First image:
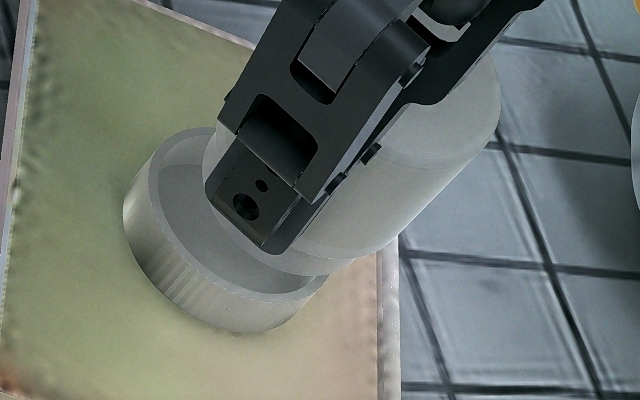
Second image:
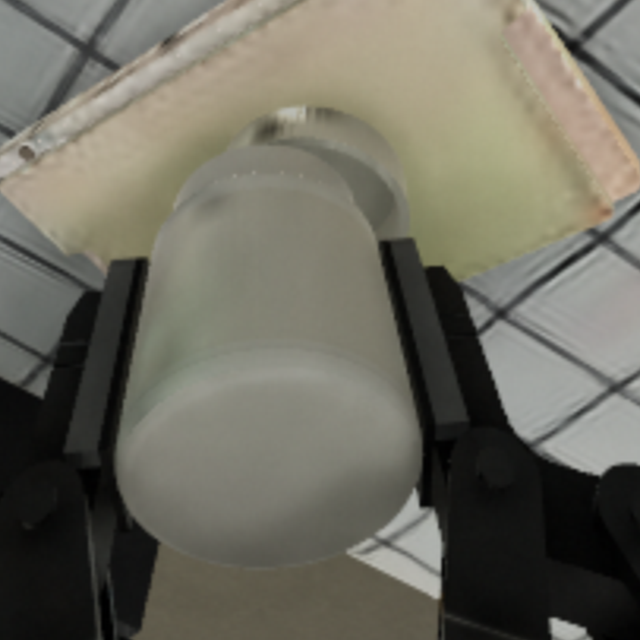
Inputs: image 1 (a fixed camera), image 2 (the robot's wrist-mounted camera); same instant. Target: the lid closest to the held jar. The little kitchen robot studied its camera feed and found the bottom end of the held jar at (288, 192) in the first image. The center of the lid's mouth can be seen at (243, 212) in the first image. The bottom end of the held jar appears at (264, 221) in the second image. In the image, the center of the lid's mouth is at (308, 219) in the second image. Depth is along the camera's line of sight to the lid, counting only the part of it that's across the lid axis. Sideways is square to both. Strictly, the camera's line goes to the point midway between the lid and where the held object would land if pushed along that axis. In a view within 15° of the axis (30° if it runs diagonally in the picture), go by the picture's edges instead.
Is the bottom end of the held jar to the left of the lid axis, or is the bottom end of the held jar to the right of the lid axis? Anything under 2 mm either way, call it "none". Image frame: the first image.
right

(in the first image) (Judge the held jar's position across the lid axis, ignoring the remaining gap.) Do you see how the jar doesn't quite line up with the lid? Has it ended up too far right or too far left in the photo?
It's ended up too far right.

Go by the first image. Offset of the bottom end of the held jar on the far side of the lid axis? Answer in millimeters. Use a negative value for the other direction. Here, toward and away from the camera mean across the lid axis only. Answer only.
9.4

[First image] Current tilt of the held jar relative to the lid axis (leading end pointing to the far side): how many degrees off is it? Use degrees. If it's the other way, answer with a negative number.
8

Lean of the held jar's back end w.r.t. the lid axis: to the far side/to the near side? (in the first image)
near side

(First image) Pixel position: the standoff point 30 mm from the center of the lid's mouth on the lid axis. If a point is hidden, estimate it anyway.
(312, 131)

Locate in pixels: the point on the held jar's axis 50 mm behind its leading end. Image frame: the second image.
(269, 453)

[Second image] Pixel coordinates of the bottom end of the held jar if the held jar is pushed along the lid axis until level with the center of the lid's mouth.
(267, 206)

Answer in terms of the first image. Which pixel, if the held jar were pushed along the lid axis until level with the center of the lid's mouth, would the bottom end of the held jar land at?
(277, 205)

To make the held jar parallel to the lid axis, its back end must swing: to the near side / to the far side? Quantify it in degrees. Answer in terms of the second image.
far side, 2°

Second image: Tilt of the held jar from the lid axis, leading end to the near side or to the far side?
far side
